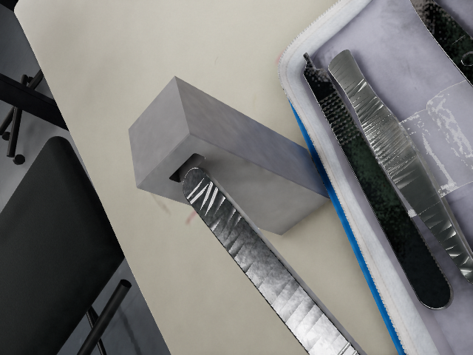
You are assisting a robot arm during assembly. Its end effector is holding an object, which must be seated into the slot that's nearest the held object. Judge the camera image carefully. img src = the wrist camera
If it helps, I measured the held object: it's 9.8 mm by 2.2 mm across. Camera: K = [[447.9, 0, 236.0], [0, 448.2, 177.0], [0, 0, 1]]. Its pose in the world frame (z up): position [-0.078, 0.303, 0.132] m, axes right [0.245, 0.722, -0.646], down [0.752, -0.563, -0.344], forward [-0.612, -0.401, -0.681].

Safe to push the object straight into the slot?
No. Swing the object's back end 18.7° left and 6.7° farther from the camera, pivoting on its leading end. Twist it 2.2° clockwise, as seen from its back end. Then guide it straight in.
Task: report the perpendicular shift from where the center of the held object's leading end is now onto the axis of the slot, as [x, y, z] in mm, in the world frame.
[0.0, 0.1, 0.0]
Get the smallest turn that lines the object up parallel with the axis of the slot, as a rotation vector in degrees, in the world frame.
[0, -6, -19]
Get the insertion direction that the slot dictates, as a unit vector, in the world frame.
[-1.00, 0.00, 0.00]
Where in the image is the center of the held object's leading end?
[188, 174]
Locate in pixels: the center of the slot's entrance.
[187, 168]
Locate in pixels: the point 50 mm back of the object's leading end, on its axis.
[301, 310]
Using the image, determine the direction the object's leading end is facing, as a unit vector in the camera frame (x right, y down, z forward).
[-0.53, -0.56, 0.63]
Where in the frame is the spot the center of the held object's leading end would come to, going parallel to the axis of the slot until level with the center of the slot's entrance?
[186, 168]
